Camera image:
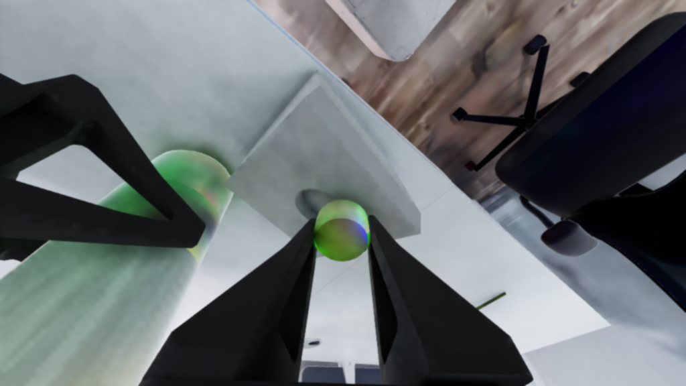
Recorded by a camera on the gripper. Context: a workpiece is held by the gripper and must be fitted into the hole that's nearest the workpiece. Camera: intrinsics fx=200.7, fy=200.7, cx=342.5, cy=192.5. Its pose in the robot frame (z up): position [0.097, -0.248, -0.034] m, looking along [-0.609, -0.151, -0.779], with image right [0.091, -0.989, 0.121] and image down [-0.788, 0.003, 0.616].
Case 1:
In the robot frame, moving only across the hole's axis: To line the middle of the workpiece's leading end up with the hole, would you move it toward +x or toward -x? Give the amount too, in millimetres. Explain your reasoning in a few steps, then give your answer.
Move to the right ≈ -16.4 mm, along [-0.24, -0.91, 0.35]
Move further from the camera ≈ 8.6 mm, along [-0.96, 0.18, -0.20]
x: -16.4 × -0.24 + 8.6 × -0.96 = -4.3 mm
So: -x, 4.3 mm
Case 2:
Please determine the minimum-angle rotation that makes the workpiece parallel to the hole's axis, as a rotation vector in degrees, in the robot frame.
[-13, -20, 6]
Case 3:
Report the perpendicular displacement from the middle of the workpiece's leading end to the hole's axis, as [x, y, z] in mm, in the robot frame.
[-4.4, 16.5, -7.4]
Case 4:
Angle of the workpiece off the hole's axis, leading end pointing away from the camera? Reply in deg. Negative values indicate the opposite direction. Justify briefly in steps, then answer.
Leading end at x=342, y=222
10 mm back along its center line: x=341, y=232
If it were straight, that would be at x=337, y=236
The difference has a component of 4.0 px nearer to the camera
At about 1.02 px/mm, that's 4.0 / 1.02 = 3.9 mm
Its tail end leans asin(3.9 / 10) = 23° that way, so its leading end points further from the camera
So: 23
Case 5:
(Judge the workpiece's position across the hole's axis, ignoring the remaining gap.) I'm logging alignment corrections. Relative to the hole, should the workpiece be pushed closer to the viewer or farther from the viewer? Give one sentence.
It should be pushed farther from the viewer.
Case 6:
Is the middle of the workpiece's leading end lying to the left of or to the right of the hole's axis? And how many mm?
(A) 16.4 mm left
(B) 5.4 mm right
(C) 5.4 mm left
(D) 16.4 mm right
D
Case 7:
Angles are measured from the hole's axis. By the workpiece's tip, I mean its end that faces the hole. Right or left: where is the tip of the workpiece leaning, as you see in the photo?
left
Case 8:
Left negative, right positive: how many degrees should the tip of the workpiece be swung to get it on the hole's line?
7°
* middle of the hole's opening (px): x=319, y=208
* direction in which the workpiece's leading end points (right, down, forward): [0.02, -0.40, 0.91]
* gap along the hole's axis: 9.5 mm
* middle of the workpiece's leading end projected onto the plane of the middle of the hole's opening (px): x=346, y=211
